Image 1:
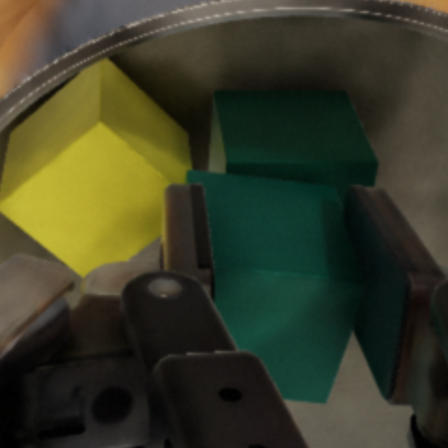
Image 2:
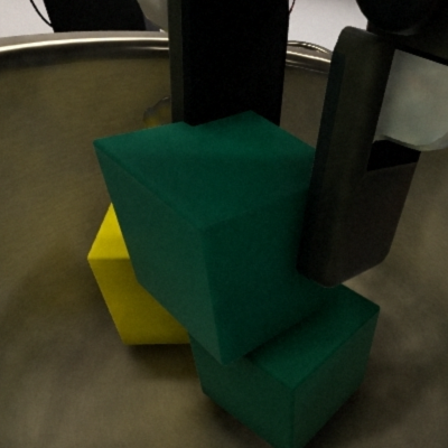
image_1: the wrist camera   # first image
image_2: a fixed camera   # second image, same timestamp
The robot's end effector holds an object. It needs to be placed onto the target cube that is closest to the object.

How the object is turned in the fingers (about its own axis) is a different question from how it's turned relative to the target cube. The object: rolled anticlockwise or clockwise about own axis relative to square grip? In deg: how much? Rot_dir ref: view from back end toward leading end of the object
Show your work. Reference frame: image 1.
Across its leading end, its midline runs from [173, 228] to [317, 244]
Square in the fingers, that would run from [173, 234] to [318, 238]
So it's rolled about 5° clockwise
Answer: clockwise, 5°

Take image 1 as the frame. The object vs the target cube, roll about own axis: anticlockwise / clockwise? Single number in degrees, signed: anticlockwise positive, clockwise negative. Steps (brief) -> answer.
Across its leading end, its midline runs from [173, 228] to [317, 244]
Matched to the target cube, that would run from [173, 236] to [318, 236]
So it's rolled about 7° clockwise
Answer: -7
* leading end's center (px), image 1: [245, 236]
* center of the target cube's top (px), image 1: [295, 222]
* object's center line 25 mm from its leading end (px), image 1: [262, 322]
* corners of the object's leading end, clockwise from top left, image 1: [186, 167], [335, 184], [300, 299], [162, 284]
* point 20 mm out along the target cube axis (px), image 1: [313, 289]
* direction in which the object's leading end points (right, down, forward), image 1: [0.02, -0.52, 0.85]
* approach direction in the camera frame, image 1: [0.01, -0.53, 0.85]
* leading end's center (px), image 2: [242, 290]
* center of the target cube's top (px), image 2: [286, 307]
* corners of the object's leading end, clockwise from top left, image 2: [136, 282], [255, 233], [340, 297], [224, 368]
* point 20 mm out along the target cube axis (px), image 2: [287, 227]
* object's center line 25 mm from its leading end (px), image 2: [231, 180]
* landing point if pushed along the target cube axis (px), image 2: [242, 292]
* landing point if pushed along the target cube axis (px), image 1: [245, 234]
